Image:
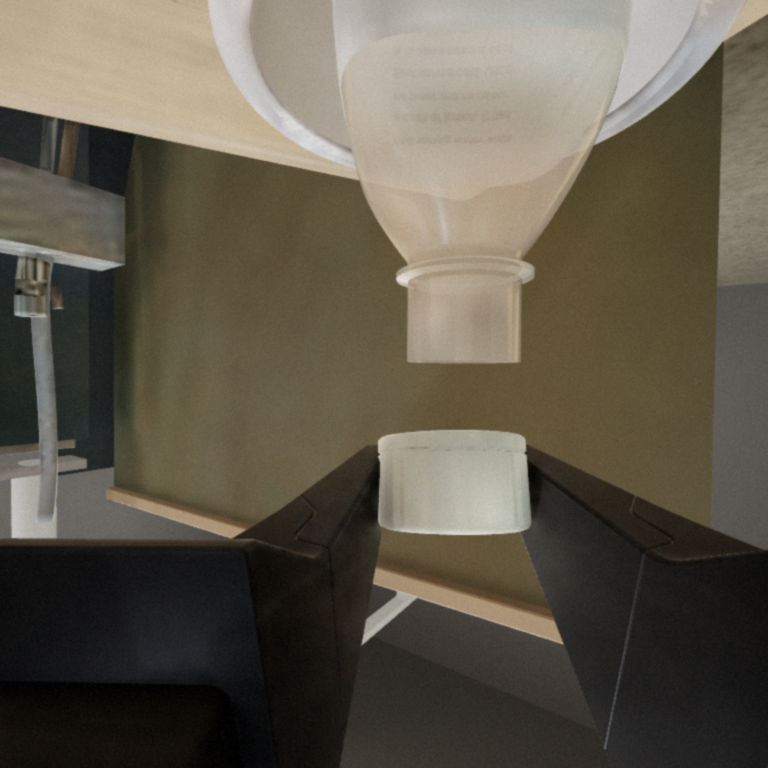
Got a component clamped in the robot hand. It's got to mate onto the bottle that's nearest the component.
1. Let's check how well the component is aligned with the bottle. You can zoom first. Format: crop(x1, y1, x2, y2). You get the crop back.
crop(330, 320, 590, 580)
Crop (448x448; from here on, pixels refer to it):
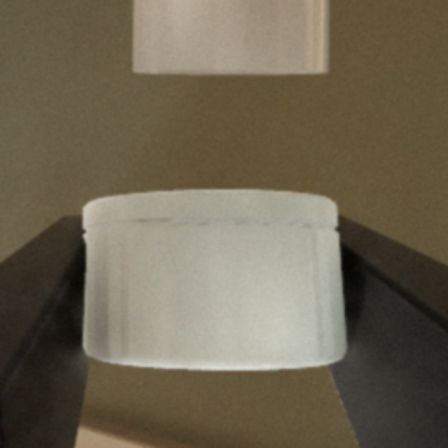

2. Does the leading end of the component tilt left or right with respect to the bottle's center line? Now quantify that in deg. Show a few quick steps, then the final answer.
Leading end at (206, 205)
10 mm back along its center line: (209, 283)
If it were straight, that would be at (205, 280)
The difference has a component of 3.8 px right
At about 7.81 px/mm, that's 3.8 / 7.81 = 0.5 mm
Its back end leans asin(0.5 / 10) = 3° that way, so its leading end points left
Answer: Left, 3°

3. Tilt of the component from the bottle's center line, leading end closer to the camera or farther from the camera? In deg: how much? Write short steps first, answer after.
If it were straight, the component would be seen about 98° from end-on
It's seen about 84° from end-on
Its back end leans 98 - 84 = 14° closer to the camera, so its leading end points farther from the camera
Answer: Farther, 14°

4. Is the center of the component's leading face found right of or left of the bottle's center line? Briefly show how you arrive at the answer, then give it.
Leading end at (206, 205), bottle at (228, 72)
Gap along the axis ≈ 17.3 mm
Pushed straight on, it lands at (208, 72)
Its miss has a component of 20.2 px left
Scale that way ≈ 7.78 px/mm
Offset = 20.2 / 7.78 = 2.6 mm
Answer: Left

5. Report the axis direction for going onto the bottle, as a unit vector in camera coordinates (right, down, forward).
[0.01, -1.00, -0.02]

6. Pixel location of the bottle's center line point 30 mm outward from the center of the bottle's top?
(225, 302)

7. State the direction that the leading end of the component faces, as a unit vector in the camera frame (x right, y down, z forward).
[0.00, -0.97, 0.23]
